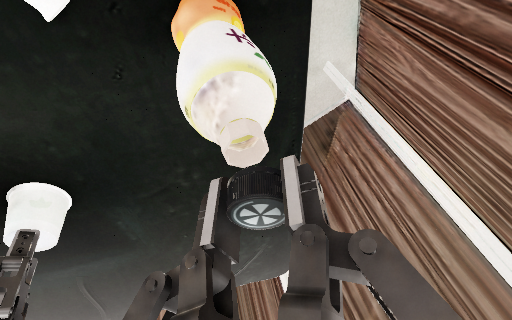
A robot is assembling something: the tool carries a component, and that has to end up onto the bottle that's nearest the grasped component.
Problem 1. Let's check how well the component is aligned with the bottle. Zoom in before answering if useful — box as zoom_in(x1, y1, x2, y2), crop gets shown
zoom_in(180, 100, 300, 220)
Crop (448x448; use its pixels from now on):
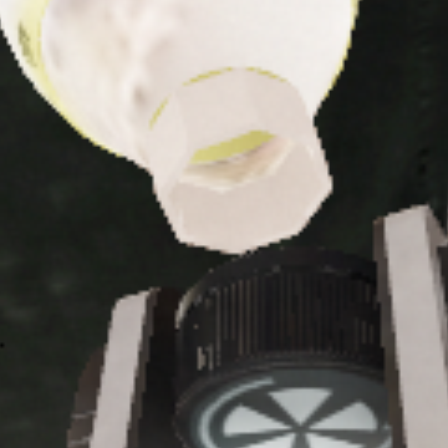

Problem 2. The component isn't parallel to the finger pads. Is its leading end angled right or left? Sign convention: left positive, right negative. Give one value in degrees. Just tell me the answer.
0
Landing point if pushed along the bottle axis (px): (260, 213)
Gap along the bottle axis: 20.9 mm
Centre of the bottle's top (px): (246, 192)

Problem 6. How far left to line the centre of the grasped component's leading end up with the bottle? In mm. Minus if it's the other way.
1.0

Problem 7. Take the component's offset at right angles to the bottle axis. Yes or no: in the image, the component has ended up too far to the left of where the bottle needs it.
No

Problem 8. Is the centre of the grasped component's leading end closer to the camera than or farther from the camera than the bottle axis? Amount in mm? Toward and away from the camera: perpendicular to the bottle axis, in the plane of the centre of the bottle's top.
Farther, 5.2 mm

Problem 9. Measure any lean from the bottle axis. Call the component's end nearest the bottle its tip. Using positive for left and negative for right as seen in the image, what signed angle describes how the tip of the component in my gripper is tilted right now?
-13°

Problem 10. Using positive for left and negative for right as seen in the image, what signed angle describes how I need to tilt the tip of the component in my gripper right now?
13°
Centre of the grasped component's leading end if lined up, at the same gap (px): (281, 301)
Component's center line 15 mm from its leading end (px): (300, 421)
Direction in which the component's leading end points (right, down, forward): [-0.02, -0.75, 0.66]
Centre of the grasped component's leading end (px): (296, 322)
